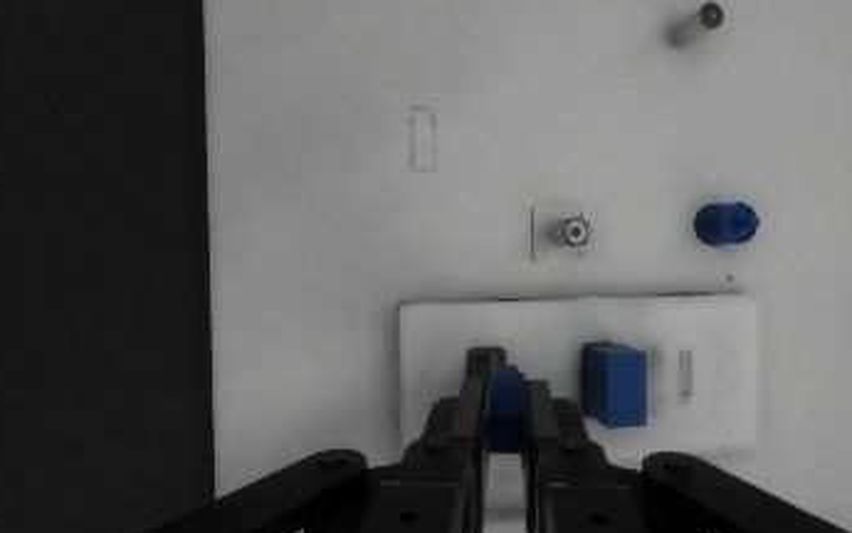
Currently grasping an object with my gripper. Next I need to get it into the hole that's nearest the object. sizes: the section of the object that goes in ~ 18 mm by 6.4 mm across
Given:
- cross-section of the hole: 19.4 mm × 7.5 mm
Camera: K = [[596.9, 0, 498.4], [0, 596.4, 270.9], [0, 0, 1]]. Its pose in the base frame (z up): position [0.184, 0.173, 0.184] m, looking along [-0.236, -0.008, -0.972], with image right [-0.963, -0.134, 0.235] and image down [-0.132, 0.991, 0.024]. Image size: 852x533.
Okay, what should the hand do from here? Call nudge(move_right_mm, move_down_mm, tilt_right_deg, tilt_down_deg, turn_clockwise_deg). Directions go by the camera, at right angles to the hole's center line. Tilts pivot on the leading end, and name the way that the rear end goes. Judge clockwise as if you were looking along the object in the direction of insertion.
nudge(-4.8, -1.7, 14, -8, -1)
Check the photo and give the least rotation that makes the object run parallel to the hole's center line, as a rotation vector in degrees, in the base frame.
[10, -13, 0]
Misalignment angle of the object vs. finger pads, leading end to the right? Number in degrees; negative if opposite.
0
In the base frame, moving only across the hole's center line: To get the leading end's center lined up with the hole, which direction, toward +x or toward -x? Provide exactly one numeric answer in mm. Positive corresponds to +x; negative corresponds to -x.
5.0
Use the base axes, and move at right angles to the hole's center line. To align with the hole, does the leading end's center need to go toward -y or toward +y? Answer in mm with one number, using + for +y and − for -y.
-1.0
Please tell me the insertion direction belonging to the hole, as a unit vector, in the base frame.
[0.00, 0.00, -1.00]
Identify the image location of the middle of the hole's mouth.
(486, 387)
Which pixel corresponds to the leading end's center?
(505, 394)
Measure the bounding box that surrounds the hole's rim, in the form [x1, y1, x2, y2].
[473, 353, 499, 421]
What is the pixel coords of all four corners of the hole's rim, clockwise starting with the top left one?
(473, 355), (498, 353), (499, 419), (474, 421)
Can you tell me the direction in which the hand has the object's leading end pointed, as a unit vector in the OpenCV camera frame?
[0.01, -0.17, 0.99]
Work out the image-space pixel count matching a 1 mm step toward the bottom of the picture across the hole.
3.4
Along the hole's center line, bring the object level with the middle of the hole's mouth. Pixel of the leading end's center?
(502, 392)
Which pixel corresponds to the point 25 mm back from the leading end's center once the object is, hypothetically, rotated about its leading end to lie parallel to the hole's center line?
(530, 417)
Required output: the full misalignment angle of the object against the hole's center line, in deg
16 degrees
